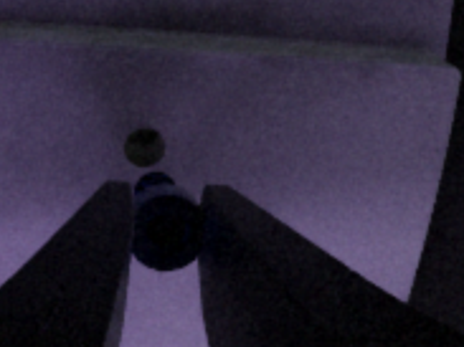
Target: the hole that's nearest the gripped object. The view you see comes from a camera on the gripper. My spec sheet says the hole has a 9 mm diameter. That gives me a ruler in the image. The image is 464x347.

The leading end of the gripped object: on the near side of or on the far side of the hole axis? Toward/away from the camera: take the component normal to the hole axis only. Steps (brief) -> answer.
Leading end at [155, 191], hole at [144, 148]
Gap along the axis ≈ 17.4 mm
Pushed straight in, it lands at [149, 159]
Its miss has a component of 11.5 px to the far side
Scale that way ≈ 4.2 px/mm
Offset = 11.5 / 4.2 = 2.7 mm
Answer: Far side
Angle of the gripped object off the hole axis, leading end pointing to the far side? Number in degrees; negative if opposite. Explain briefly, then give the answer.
If it were straight, the gripped object would be seen about 25° from end-on
It's seen about 14° from end-on
Its tail end leans 25 - 14 = 11° to the near side, so its leading end points to the far side
Answer: 11
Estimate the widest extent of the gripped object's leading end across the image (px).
42 px
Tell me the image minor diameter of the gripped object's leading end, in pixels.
40 px
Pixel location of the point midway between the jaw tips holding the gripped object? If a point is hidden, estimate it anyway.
[155, 212]
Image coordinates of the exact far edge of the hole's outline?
[148, 166]
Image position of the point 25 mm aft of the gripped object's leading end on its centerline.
[163, 228]
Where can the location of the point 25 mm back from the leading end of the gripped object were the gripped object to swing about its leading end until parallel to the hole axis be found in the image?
[166, 253]
